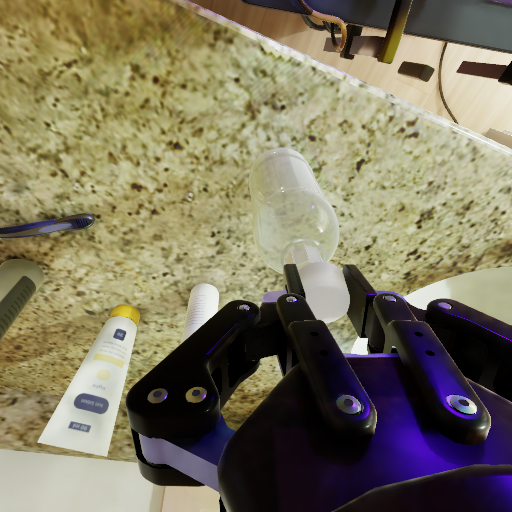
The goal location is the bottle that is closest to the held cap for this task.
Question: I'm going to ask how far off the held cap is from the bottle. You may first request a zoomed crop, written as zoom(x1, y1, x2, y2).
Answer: zoom(280, 210, 380, 310)
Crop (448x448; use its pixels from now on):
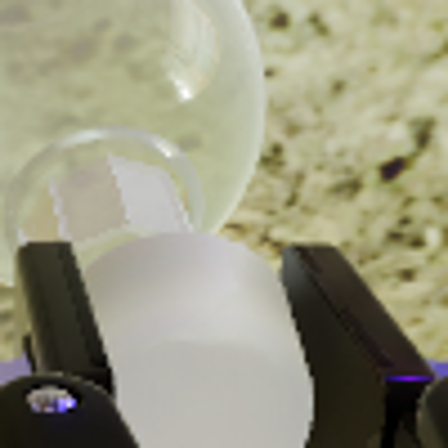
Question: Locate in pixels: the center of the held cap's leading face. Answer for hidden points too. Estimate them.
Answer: [171, 322]
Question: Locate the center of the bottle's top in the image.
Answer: [126, 294]
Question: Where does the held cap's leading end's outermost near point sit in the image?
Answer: [144, 235]
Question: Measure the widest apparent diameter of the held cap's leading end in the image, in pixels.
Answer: 232 px
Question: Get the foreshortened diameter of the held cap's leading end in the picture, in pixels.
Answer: 173 px
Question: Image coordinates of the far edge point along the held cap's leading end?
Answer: [195, 401]
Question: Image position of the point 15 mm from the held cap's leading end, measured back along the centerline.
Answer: [189, 408]
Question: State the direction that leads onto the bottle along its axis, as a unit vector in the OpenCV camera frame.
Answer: [-0.05, -0.57, 0.82]
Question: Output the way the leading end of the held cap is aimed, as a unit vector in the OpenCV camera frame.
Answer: [0.02, -0.58, 0.81]
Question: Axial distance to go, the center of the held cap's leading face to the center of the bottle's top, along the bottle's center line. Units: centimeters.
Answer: 1.0 cm
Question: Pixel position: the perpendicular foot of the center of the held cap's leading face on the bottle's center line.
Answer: [141, 344]
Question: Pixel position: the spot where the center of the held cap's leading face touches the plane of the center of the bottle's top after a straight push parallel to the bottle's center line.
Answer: [154, 272]
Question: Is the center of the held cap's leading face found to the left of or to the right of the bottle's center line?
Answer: right
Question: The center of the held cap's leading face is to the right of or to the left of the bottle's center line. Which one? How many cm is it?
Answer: right, 0.4 cm
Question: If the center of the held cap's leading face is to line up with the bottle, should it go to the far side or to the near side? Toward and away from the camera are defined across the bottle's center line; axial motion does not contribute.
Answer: far side
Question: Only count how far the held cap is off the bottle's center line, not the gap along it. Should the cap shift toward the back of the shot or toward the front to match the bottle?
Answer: Toward the back
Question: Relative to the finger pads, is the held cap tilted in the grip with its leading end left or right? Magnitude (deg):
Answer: right, 1°
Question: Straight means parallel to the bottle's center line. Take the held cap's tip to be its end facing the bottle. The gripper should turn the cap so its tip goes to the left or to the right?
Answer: So the tip goes to the left.
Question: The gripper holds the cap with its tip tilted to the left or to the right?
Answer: The tip is tilted to the right.
